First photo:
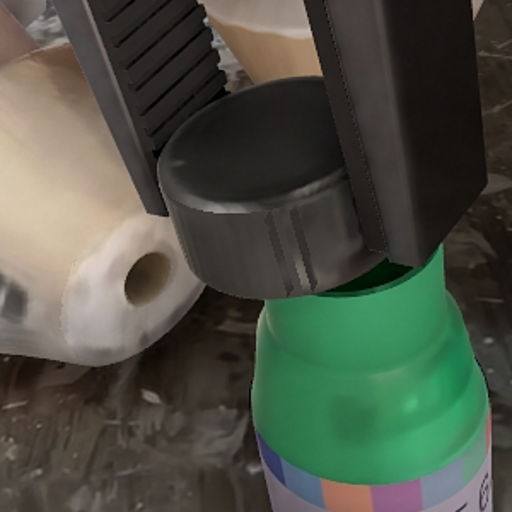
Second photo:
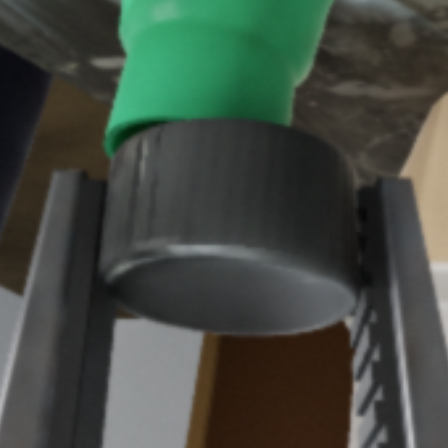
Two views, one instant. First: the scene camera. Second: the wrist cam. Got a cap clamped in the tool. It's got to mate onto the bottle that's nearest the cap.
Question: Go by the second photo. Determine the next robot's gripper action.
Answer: Swing the cap's back end 6 degrees to the left, pivoting on its leading end. Shift the cap 6 mm to the left and 4 mm further from the camera. Then push it straight on.
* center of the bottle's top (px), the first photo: x=344, y=235
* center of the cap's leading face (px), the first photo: x=293, y=225
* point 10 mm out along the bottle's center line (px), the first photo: x=338, y=186
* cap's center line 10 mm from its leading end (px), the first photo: x=278, y=175
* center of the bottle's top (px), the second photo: x=193, y=162
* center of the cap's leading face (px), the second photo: x=232, y=175
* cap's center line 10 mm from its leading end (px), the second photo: x=229, y=244
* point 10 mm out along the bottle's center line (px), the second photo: x=180, y=226
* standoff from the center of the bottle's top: 3 mm
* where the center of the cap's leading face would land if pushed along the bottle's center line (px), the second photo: x=235, y=157
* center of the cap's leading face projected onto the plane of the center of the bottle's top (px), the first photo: x=295, y=238
